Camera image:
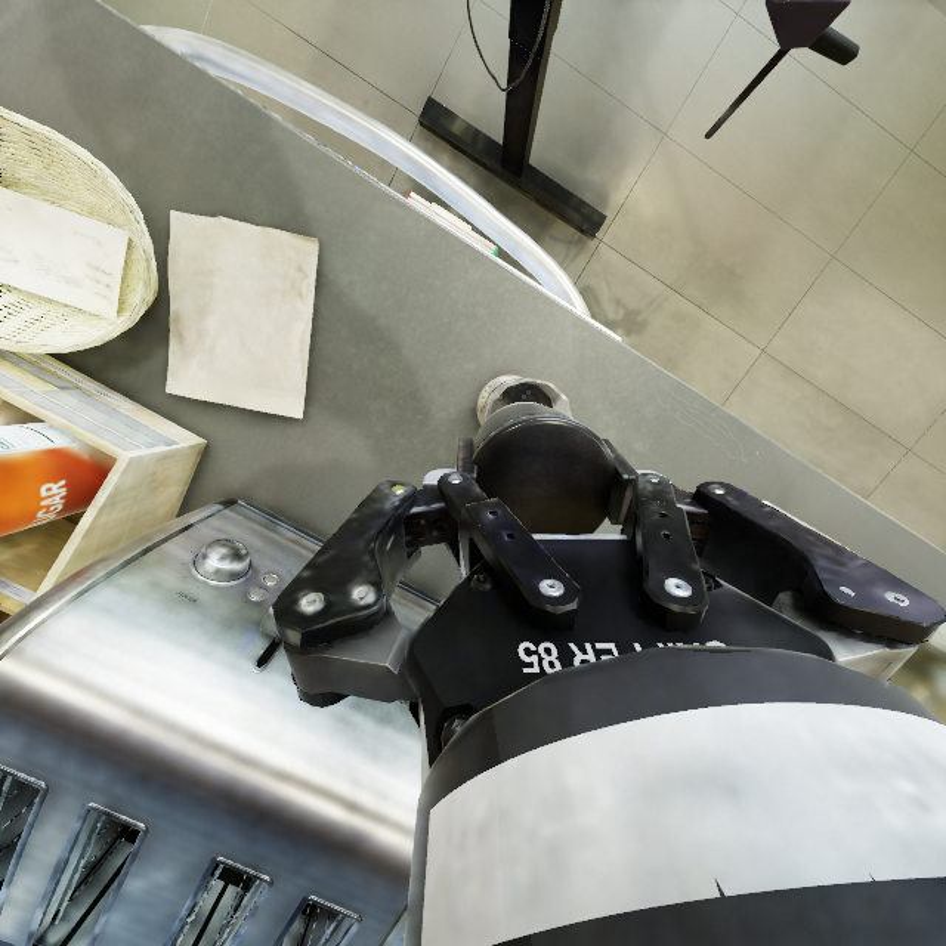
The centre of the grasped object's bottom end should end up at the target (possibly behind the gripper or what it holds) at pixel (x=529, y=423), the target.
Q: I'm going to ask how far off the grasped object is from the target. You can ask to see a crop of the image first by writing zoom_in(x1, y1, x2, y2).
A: zoom_in(390, 360, 640, 610)
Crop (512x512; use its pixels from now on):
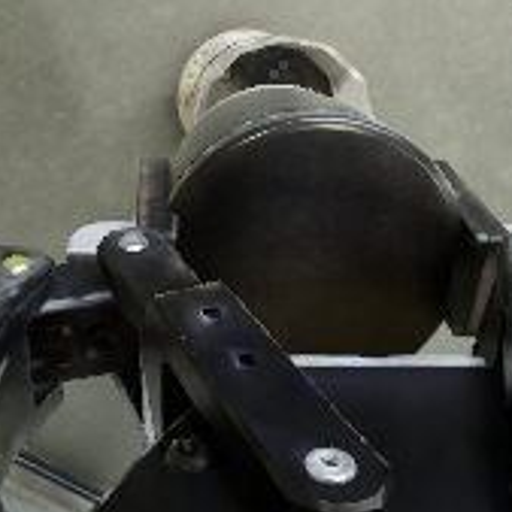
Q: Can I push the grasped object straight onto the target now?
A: No. Tilt the grasped object's tail end 9 degrees up in the image, pivoting on its leading end. Shift the grasped object 5 mm right and 12 mm up in the image. Then slide it straight on.
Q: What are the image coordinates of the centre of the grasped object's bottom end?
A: x=271, y=184
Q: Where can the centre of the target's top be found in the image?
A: x=284, y=128
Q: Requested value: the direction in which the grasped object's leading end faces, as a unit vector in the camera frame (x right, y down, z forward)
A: [-0.01, -0.38, 0.93]
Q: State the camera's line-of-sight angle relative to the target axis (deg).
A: 9
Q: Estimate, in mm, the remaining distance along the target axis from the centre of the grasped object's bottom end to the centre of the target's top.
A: Hard to tell from nearly end-on: probably 15 to 37 mm. A side view would settle it.
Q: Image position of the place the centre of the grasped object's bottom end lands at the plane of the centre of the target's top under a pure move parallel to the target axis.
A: x=263, y=171
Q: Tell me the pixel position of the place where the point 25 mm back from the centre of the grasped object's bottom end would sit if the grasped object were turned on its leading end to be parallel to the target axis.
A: x=283, y=203
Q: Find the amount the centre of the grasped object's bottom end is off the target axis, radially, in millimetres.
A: 13
